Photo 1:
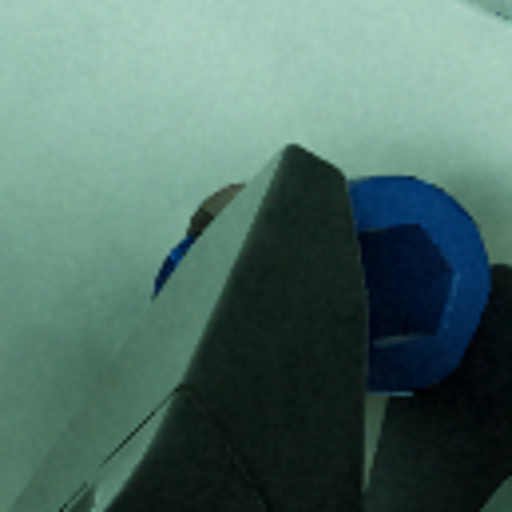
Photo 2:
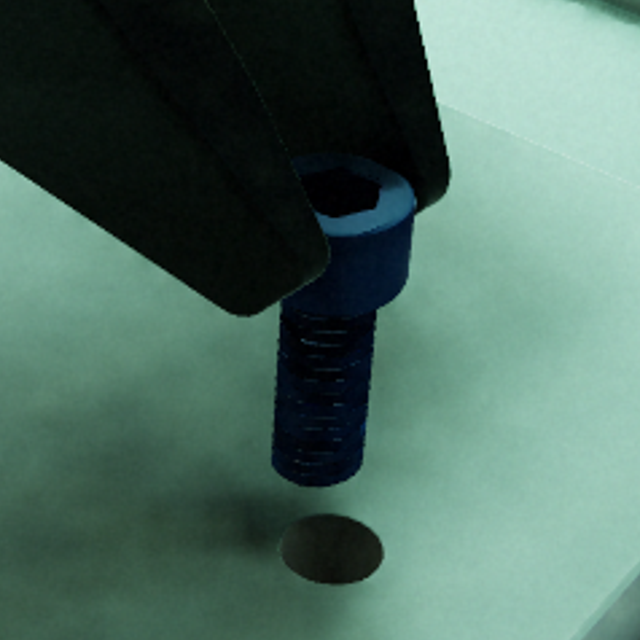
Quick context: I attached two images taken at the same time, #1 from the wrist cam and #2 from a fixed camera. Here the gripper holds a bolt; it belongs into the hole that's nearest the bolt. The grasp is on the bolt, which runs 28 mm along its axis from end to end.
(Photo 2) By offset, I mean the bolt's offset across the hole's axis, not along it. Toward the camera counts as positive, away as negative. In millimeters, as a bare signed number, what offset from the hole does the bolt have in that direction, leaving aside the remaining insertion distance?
-5.5
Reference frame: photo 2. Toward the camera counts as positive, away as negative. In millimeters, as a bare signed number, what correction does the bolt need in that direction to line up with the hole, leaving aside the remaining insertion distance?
5.5
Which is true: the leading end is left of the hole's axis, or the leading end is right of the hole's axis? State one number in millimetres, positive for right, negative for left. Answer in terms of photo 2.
-2.2
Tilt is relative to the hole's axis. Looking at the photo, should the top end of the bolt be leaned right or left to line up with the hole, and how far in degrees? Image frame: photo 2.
Right, 2°
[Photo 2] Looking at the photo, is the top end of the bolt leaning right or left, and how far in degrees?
Left, 2°
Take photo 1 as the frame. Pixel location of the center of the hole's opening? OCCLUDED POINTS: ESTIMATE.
(248, 249)
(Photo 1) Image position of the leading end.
(207, 293)
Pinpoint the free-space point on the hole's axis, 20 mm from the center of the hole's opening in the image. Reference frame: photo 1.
(370, 230)
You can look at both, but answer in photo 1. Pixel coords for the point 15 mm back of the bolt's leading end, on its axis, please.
(302, 288)
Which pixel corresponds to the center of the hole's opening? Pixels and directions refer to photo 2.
(331, 548)
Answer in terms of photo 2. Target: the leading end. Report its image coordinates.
(317, 460)
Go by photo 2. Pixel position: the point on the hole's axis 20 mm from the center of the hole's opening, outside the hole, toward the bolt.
(355, 366)
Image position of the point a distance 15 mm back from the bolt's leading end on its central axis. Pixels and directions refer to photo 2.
(327, 324)
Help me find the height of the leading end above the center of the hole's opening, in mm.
5.1
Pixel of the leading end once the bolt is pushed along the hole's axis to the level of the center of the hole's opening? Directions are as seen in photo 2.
(311, 504)
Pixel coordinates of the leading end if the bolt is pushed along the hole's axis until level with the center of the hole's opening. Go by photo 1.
(179, 296)
